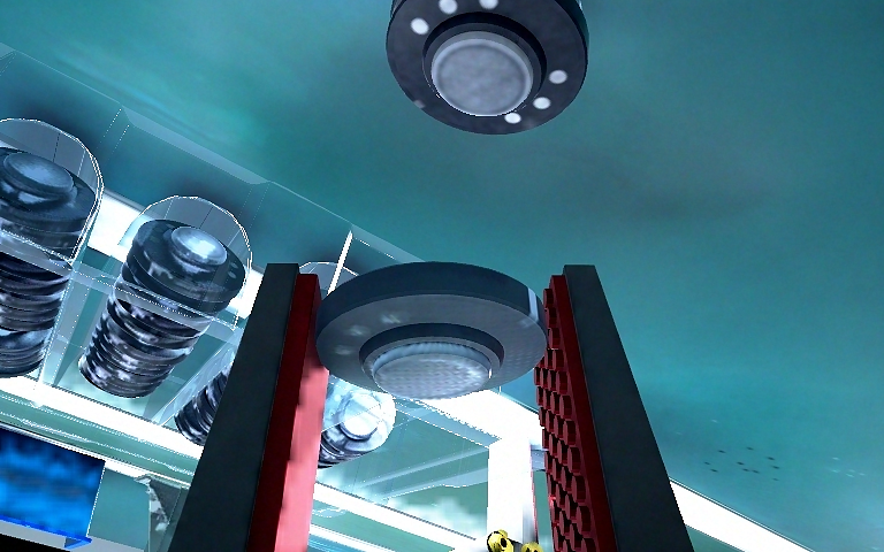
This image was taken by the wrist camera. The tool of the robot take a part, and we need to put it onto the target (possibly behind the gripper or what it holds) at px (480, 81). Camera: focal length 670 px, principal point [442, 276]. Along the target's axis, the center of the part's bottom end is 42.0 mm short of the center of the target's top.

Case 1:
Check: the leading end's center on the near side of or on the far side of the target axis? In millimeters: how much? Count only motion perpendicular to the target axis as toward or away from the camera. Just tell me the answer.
Far side, 13 mm
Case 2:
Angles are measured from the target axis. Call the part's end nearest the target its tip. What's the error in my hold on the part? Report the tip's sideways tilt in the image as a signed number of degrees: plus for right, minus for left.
-11°
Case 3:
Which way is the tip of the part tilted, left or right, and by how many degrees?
Left, 11 degrees
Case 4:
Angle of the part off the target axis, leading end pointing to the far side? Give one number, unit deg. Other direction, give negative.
+2
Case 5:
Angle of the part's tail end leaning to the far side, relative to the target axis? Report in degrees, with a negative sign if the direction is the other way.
-2
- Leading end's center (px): [431, 323]
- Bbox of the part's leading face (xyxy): [316, 259, 544, 370]
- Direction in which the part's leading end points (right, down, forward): [-0.02, -0.84, 0.54]
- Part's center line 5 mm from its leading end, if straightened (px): [425, 351]
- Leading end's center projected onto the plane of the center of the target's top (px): [471, 132]
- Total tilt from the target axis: 11°
